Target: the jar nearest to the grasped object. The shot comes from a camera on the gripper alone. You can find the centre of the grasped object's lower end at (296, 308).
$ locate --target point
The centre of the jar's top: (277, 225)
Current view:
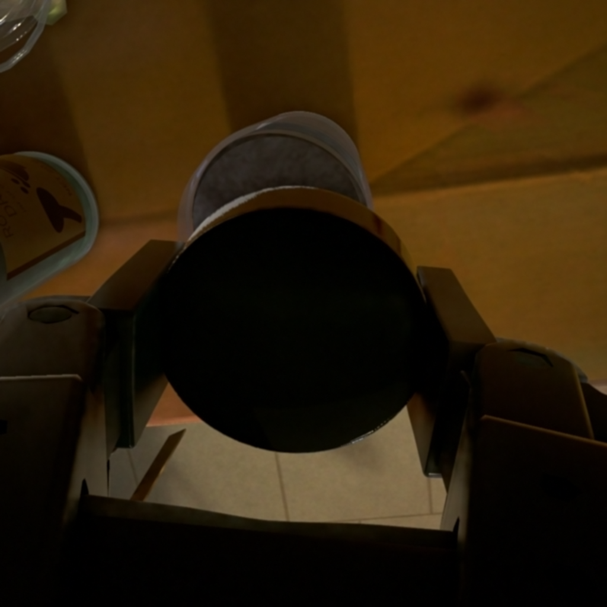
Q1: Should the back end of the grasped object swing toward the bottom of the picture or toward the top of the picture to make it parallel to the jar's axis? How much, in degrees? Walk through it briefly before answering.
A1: Leading end at (296, 308)
10 mm back along its center line: (291, 335)
If it were straight, that would be at (292, 329)
The difference has a component of 5.9 px toward the bottom of the picture
At about 5.69 px/mm, that's 5.9 / 5.69 = 1.0 mm
Its back end leans asin(1.0 / 10) = 6° that way, so its leading end points toward the top of the picture
Answer: 6° up

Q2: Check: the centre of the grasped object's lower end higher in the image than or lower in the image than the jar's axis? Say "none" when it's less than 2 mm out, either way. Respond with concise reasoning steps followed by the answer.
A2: Leading end at (296, 308), jar at (277, 225)
Gap along the axis ≈ 26.1 mm
Pushed straight on, it lands at (303, 268)
Its miss has a component of 42.6 px toward the bottom of the picture
Scale that way ≈ 4.5 px/mm
Offset = 42.6 / 4.5 = 9.5 mm
Answer: lower
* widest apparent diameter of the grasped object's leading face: 251 px
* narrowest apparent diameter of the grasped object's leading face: 225 px
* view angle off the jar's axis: 13°
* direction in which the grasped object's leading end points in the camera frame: [0.06, -0.43, 0.90]
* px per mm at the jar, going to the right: 4.7
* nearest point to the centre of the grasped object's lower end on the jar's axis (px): (263, 256)
